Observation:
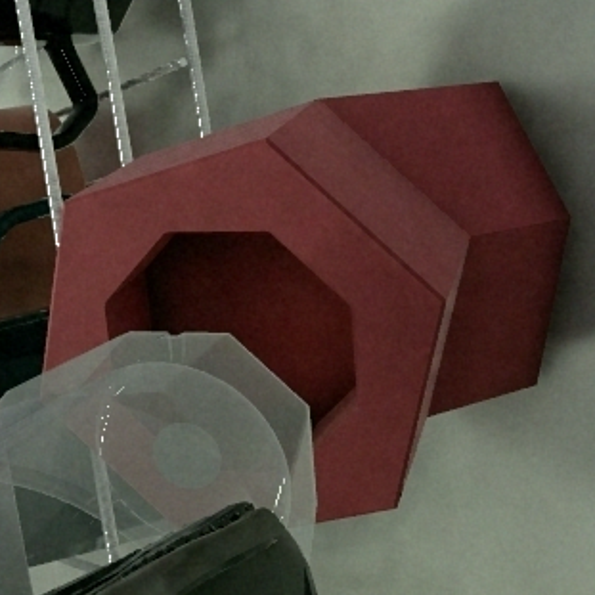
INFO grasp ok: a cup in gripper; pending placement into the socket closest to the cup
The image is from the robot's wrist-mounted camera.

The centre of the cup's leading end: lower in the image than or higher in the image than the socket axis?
Lower

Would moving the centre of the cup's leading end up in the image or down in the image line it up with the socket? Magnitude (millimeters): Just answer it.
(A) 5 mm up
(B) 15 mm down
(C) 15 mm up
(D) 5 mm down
A

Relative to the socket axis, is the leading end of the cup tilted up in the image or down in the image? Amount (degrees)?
0°

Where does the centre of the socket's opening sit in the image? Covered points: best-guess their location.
[228, 355]

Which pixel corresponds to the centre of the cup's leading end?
[191, 449]

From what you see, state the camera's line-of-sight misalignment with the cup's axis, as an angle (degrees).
32

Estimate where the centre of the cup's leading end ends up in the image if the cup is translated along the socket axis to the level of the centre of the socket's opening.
[241, 380]

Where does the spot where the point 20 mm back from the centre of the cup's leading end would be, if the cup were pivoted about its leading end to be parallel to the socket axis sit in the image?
[152, 503]

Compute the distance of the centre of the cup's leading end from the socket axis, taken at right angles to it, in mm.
6
